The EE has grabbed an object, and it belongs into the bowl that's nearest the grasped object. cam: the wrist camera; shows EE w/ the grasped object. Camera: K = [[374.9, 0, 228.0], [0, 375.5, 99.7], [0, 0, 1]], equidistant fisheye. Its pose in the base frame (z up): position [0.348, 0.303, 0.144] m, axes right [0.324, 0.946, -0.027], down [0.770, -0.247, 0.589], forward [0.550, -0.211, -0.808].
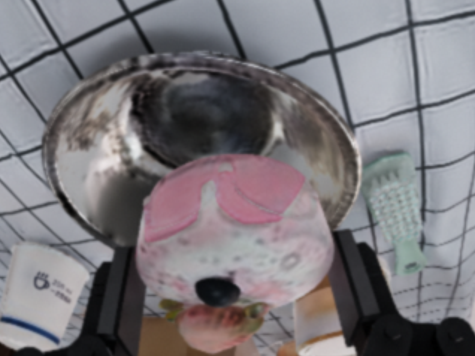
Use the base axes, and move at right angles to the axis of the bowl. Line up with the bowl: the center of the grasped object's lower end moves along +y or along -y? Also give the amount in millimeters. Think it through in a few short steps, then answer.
Move right ≈ -15.3 mm, along [0.38, 0.92, 0.00]
Move to the far side ≈ 2.7 mm, along [0.92, -0.38, 0.00]
y: -15.3 × 0.92 + 2.7 × -0.38 = -15.1 mm
=> -y, 15.1 mm
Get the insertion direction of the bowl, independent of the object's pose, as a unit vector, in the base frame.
[0.00, 0.00, -1.00]
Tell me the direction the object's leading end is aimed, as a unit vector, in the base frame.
[-0.08, -0.05, -1.00]
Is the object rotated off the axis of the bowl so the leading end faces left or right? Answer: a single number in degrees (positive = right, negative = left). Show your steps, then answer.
Leading end at (234, 204)
50 mm back along its center line: (243, 326)
If it were straight, that would be at (232, 323)
The difference has a component of 12.2 px right
At about 3.1 px/mm, that's 12.2 / 3.1 = 3.9 mm
Its tail end leans asin(3.9 / 50) = 4° that way, so its leading end points left
=> -4
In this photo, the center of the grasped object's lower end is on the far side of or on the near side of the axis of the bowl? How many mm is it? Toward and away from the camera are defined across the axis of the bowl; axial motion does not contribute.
Near side, 2.7 mm
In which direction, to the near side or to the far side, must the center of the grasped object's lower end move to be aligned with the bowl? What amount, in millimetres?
Far side, 2.7 mm
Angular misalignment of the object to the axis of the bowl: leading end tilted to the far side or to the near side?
Near side
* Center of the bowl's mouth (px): (197, 199)
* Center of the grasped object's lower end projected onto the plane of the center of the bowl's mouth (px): (235, 197)
